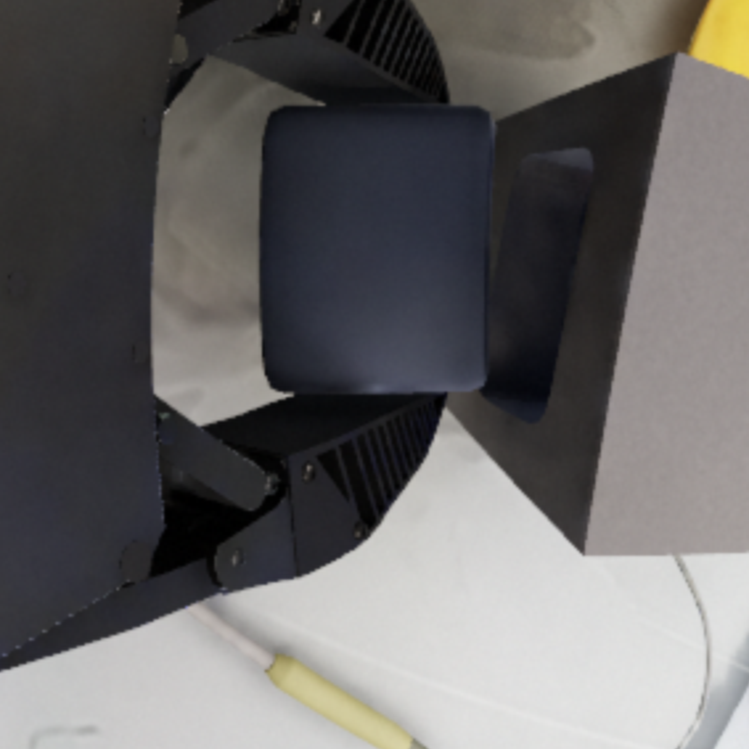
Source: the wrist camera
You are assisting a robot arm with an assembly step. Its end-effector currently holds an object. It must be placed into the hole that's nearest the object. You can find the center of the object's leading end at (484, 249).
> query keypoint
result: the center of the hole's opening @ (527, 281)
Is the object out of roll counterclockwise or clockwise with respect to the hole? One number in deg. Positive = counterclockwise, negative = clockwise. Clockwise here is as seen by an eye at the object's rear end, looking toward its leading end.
-2.1
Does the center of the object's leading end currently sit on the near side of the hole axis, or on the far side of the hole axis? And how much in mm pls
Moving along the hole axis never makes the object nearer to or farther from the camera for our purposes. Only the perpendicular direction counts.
0.2 mm to the near side
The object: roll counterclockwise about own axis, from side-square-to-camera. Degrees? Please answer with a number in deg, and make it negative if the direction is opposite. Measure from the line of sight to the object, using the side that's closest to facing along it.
-3.5
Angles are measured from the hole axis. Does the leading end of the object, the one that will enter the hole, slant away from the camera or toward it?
toward
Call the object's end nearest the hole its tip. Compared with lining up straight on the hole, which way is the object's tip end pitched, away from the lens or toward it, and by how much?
Toward the lens, 12.1°
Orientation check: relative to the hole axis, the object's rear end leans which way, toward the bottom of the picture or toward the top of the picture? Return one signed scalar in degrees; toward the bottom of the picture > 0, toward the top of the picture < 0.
9.5
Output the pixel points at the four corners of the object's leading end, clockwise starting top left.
(498, 101), (490, 408), (479, 356), (485, 127)
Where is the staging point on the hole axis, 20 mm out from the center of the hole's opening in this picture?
(447, 267)
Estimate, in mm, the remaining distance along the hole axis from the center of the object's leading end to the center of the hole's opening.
11.8 mm
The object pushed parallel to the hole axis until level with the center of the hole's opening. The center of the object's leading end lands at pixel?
(531, 258)
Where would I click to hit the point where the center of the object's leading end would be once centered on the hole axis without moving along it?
(480, 273)
